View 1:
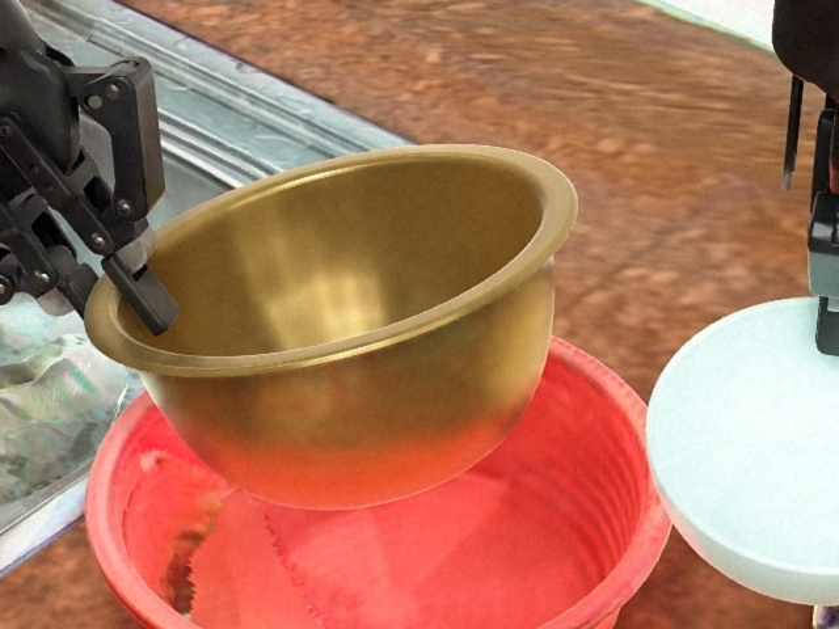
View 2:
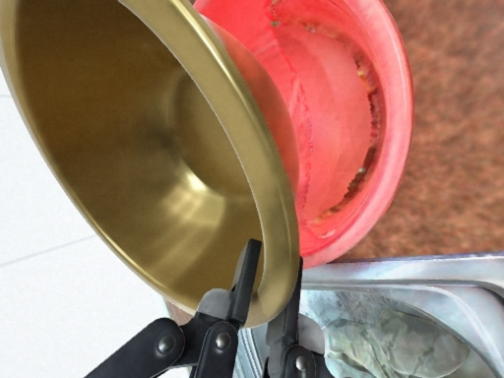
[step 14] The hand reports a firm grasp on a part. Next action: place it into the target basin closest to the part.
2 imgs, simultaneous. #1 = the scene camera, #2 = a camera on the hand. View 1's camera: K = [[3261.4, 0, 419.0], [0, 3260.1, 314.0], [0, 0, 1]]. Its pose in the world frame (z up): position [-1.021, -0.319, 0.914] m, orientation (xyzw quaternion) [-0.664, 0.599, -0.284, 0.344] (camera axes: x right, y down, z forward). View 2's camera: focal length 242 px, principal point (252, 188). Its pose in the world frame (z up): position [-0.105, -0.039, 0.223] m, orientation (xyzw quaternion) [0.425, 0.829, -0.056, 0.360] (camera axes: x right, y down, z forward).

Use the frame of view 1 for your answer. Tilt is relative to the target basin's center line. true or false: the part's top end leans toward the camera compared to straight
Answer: false
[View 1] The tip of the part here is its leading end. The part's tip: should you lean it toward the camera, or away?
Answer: away
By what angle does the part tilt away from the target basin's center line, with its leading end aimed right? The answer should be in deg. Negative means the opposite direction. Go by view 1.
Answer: 11.1
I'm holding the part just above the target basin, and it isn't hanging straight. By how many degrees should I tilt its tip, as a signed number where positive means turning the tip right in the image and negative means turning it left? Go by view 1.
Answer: -11.1°
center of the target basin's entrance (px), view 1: (379, 478)
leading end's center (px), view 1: (381, 444)
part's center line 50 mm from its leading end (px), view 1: (351, 333)
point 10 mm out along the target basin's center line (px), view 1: (378, 459)
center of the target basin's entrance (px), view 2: (240, 135)
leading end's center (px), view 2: (223, 135)
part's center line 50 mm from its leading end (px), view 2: (173, 161)
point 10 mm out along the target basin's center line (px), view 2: (231, 136)
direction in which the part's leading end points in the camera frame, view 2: [0.54, -0.49, 0.69]
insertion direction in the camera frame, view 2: [0.64, -0.21, 0.73]
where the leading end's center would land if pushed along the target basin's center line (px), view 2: (239, 134)
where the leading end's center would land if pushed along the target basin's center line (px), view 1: (383, 479)
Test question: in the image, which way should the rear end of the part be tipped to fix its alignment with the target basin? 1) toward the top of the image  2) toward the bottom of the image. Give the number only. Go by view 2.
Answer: 1
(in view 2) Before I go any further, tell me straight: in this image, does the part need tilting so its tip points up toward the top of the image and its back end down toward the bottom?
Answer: No
